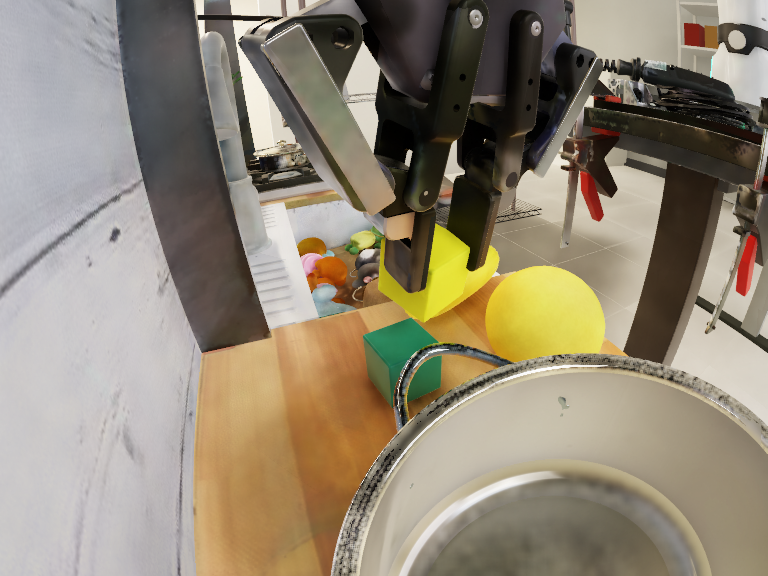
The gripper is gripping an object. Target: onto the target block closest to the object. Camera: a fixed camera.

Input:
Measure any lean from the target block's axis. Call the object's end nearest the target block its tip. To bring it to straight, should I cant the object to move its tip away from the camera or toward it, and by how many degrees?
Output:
Tip toward the camera, 12°
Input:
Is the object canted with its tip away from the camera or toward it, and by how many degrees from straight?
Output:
Tip away from the camera, 12°
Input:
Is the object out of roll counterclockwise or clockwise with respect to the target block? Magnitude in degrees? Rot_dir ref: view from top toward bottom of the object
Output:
Counterclockwise, 16 deg
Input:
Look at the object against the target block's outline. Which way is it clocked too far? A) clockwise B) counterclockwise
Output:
B
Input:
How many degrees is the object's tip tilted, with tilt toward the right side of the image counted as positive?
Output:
-7°
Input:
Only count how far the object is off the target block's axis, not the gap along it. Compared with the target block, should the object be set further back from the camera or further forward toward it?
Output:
Further forward
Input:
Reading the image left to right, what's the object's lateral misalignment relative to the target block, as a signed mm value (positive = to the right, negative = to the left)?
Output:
+10.0 mm
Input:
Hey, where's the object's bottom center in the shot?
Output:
(420, 292)
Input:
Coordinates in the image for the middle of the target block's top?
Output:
(401, 339)
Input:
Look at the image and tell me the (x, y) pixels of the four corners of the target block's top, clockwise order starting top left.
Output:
(361, 334), (411, 315), (443, 344), (389, 367)
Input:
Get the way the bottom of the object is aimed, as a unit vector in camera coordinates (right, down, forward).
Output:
[-0.06, 0.75, 0.66]
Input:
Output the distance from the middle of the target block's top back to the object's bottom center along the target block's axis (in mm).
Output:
21.8 mm
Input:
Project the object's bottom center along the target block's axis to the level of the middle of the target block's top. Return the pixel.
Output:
(421, 329)
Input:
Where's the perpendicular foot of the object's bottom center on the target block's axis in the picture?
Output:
(399, 301)
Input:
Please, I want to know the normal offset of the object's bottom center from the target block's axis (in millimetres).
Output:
12.5 mm
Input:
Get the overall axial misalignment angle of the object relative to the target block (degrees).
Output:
14 deg
